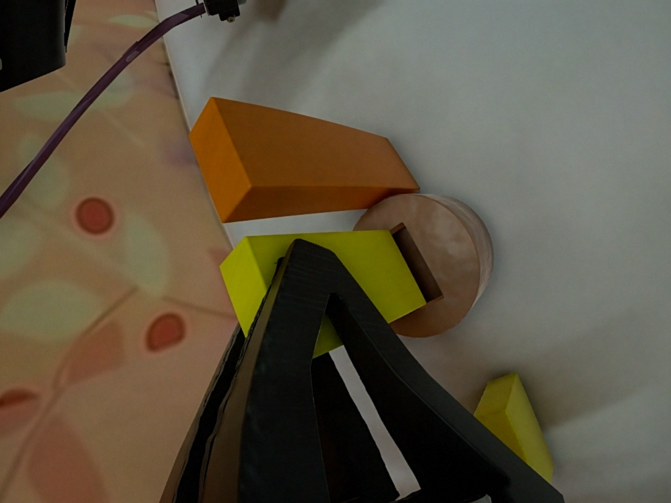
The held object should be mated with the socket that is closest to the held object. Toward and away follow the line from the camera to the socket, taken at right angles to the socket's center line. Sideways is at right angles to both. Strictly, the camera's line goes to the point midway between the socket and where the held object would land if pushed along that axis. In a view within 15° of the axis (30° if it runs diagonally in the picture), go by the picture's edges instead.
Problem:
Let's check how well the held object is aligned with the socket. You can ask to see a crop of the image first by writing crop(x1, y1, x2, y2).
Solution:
crop(220, 120, 510, 410)
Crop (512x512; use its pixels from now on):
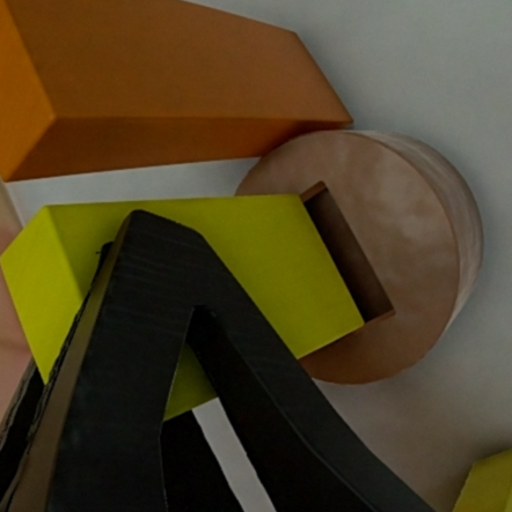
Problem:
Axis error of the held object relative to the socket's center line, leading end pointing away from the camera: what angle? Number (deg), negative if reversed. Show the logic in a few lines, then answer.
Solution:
If it were straight, the held object would be seen about 30° from end-on
It's seen about 31° from end-on
Its back end leans 31 - 30 = 1° away from the camera, so its leading end points towards the camera
=> -1
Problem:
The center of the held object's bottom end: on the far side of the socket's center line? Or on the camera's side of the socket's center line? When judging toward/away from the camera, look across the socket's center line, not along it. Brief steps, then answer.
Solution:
Leading end at [305, 273], socket at [329, 263]
Gap along the axis ≈ 2.7 mm
Pushed straight in, it lands at [311, 270]
Its miss has a component of 20.0 px away from the camera
Scale that way ≈ 4.34 px/mm
Offset = 20.0 / 4.34 = 4.6 mm
=> Far side
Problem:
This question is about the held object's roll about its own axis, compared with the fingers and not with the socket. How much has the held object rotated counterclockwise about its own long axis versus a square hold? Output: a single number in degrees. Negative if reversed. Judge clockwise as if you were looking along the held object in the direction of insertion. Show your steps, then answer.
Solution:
Across its leading end, its midline runs from [272, 211] to [337, 338]
Square in the fingers, that would run from [268, 215] to [343, 335]
So it's rolled about 6° clockwise
=> -6
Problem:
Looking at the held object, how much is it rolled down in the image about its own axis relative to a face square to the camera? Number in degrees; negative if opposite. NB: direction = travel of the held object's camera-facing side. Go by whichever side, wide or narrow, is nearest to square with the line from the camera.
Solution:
-14
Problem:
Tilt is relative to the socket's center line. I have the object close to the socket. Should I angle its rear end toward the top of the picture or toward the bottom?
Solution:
Bottom
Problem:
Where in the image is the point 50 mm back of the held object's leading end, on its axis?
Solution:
[113, 322]
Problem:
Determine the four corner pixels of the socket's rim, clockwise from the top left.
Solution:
[266, 217], [322, 179], [397, 314], [335, 343]
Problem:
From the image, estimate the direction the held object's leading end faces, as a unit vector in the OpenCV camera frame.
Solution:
[0.64, -0.07, 0.76]
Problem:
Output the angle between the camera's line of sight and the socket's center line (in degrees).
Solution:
27°
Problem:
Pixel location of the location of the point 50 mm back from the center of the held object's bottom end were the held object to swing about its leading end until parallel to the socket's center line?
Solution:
[128, 354]
